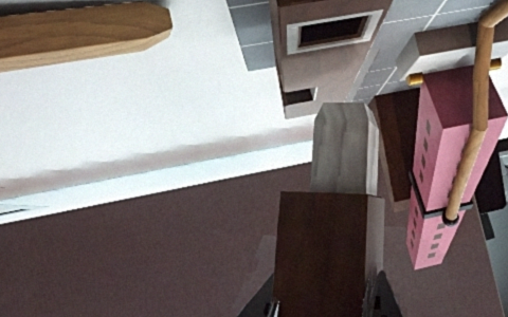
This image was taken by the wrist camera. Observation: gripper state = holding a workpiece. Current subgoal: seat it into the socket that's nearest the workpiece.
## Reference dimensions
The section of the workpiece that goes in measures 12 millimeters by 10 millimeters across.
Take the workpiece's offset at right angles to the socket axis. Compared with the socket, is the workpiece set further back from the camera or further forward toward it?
Further back
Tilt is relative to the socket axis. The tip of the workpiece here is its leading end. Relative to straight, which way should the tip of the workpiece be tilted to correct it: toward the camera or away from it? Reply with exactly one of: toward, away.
toward
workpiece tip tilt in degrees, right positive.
14
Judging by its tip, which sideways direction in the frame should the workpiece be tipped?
Left
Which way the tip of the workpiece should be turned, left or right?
It should be turned to the left.
